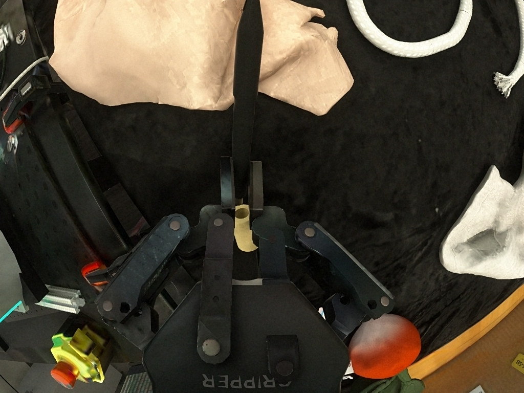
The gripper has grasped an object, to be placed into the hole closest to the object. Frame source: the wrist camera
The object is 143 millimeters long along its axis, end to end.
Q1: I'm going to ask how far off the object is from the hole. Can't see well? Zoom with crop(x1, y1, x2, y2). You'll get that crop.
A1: crop(170, 130, 270, 230)
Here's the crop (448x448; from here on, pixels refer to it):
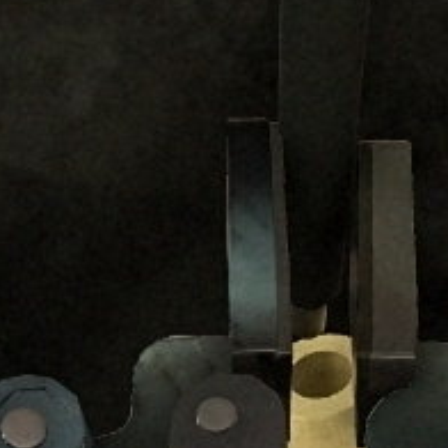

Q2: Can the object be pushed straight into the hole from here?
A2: No. Swing the object's tail end 8° to the left and 21° away from the viewer, pivoting on its leading end. Move the object 1 mm away from the viewer. Then guide it straight in.
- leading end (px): (306,322)
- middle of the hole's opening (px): (320,374)
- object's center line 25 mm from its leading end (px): (311,235)
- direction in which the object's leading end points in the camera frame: [-0.10, 0.51, 0.85]
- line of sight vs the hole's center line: 47°
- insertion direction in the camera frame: [0.13, 0.75, 0.65]
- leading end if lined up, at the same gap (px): (306,320)
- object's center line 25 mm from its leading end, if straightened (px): (276,197)
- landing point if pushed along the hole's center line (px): (320,376)
